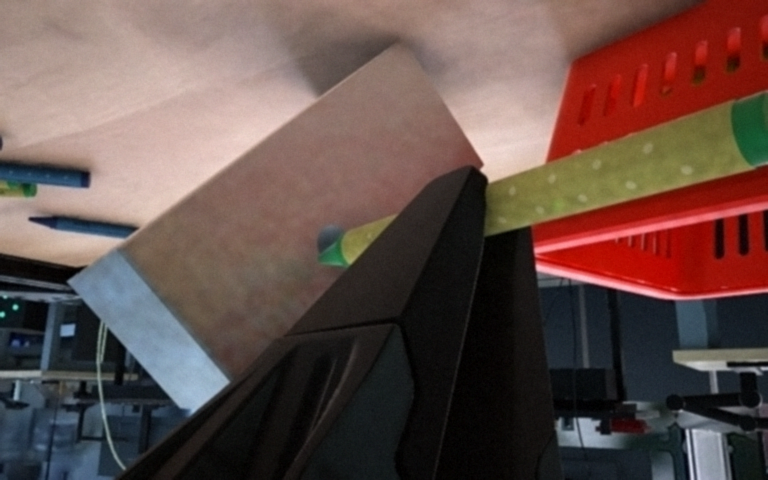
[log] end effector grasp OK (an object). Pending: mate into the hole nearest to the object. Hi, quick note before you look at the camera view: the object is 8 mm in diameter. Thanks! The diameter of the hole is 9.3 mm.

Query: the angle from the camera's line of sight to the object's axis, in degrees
33
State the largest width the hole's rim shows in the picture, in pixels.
40
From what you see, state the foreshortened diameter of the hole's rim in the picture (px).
33
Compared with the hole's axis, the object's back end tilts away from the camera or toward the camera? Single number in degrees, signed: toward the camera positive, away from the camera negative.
-1
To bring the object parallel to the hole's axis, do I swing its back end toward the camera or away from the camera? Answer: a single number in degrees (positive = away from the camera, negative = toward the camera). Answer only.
-1
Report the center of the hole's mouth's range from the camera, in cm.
14.6 cm
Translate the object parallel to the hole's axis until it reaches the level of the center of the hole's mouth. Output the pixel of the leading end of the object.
(312, 261)
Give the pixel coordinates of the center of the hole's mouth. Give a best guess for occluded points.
(334, 245)
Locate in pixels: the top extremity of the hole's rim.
(328, 225)
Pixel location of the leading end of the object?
(321, 259)
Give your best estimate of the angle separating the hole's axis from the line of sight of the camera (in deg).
34
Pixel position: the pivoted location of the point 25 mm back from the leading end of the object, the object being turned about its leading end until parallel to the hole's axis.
(389, 237)
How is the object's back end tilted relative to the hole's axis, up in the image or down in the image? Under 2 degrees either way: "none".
none
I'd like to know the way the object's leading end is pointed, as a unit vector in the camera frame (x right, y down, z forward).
[-0.61, 0.18, 0.77]
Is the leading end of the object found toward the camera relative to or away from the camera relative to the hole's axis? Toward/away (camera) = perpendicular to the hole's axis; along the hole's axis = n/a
Toward
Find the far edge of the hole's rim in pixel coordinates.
(350, 240)
